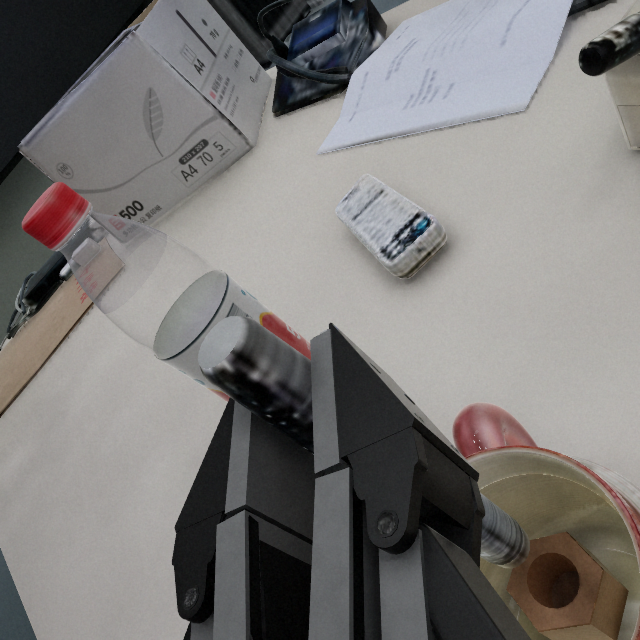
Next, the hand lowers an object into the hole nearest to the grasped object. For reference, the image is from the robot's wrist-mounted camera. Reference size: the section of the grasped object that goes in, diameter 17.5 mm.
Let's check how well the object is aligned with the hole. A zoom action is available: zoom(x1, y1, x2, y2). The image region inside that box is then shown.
zoom(460, 460, 630, 630)
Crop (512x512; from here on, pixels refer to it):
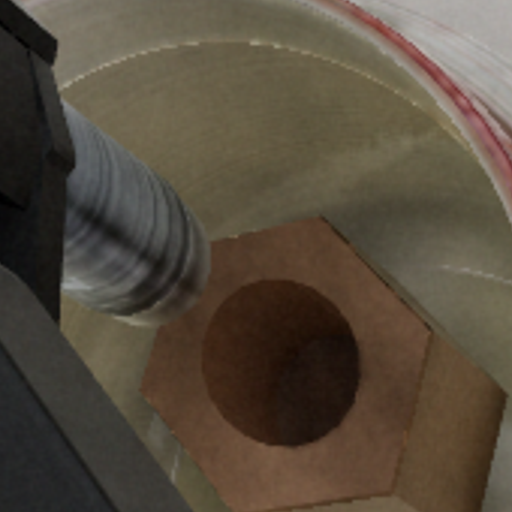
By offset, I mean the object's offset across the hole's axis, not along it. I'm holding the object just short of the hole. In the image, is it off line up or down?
up
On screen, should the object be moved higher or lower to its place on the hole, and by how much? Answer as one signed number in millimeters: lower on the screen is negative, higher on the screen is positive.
-6.0 mm
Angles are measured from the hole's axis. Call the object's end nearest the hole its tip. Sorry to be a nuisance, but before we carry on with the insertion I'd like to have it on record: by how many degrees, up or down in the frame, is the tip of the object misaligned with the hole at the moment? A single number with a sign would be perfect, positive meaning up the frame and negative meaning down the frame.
+2°
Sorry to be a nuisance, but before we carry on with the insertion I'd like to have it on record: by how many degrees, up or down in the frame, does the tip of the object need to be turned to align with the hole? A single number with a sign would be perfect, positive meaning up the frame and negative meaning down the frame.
-2°
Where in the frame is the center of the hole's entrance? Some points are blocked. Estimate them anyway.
(278, 360)
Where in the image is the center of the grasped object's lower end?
(152, 261)
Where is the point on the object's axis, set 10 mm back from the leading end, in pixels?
(115, 235)
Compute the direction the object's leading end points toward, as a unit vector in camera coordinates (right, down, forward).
[0.62, 0.53, 0.57]
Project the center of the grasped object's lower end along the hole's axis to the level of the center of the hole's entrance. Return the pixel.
(234, 320)
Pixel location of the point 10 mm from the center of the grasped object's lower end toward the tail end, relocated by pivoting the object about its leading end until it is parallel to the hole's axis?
(113, 233)
